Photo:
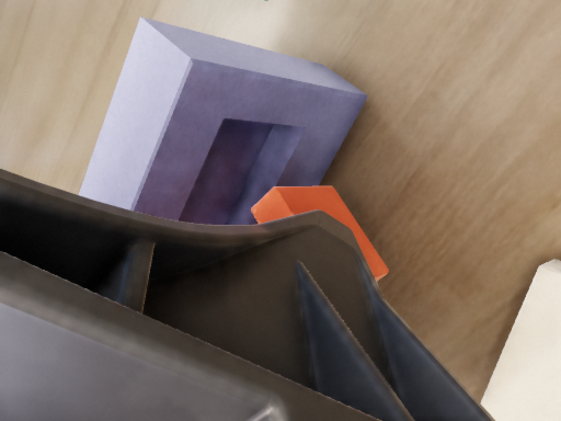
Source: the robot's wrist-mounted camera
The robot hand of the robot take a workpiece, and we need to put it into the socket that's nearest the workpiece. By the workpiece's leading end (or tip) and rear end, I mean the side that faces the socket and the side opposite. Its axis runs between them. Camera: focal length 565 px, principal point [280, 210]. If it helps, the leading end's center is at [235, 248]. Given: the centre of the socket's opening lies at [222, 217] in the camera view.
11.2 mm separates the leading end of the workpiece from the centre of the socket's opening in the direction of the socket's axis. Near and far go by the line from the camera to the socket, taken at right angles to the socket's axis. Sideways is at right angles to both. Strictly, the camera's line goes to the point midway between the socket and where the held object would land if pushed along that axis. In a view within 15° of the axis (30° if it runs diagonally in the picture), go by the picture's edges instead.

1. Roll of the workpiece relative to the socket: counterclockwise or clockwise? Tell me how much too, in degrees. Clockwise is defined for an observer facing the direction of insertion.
4° clockwise
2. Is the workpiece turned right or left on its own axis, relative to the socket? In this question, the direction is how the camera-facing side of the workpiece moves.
right
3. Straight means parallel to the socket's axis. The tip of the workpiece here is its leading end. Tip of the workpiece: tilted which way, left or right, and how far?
13° to the right
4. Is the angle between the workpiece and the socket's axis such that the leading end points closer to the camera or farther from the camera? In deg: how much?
13° closer
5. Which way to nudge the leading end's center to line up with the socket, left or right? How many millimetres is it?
4 mm right
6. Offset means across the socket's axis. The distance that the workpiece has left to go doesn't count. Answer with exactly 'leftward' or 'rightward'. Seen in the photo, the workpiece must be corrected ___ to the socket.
rightward
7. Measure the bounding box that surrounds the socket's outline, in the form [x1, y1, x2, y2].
[139, 117, 306, 306]
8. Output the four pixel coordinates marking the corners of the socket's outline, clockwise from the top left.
[223, 117], [306, 127], [221, 289], [139, 306]
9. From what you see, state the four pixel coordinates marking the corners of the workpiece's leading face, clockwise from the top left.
[141, 310], [273, 184], [332, 184], [208, 294]
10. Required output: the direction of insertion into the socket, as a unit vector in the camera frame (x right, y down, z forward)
[-0.63, -0.59, 0.50]
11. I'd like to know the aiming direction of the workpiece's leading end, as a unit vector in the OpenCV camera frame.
[-0.51, -0.81, 0.31]
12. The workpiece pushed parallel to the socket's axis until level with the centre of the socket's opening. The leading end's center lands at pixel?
[213, 224]
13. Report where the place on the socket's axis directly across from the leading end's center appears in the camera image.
[245, 240]
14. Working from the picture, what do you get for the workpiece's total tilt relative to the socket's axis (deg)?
18
